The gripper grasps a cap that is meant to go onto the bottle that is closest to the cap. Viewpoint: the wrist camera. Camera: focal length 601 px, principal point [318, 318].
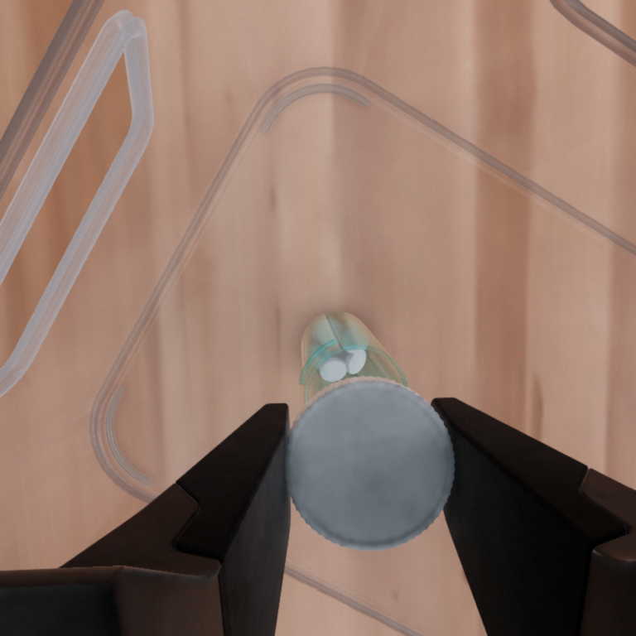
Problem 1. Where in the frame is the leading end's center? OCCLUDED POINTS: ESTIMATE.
[366, 456]
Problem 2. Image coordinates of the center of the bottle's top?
[356, 397]
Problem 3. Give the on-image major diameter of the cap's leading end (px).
162 px
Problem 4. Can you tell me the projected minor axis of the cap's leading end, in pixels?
160 px
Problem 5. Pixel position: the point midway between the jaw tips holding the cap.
[359, 431]
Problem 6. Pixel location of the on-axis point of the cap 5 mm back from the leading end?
[369, 463]
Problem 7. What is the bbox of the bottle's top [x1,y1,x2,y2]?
[304, 345, 409, 447]
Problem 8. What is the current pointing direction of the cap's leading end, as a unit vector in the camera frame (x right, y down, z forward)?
[-0.01, 0.00, 1.00]
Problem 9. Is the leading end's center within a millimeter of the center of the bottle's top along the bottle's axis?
no
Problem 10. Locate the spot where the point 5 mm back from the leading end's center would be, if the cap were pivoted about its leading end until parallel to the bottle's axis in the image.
[370, 468]
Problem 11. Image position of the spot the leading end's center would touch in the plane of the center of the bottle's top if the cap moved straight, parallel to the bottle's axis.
[347, 401]
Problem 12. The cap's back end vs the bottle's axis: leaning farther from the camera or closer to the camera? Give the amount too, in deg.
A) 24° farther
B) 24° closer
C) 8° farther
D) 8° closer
D
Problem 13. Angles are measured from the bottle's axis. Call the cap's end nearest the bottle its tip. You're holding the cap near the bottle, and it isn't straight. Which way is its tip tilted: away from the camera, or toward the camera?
away
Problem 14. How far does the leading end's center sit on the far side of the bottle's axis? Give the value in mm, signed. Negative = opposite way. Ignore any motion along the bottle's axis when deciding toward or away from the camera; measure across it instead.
0
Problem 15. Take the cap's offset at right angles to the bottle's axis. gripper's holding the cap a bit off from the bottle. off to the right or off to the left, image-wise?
to the left
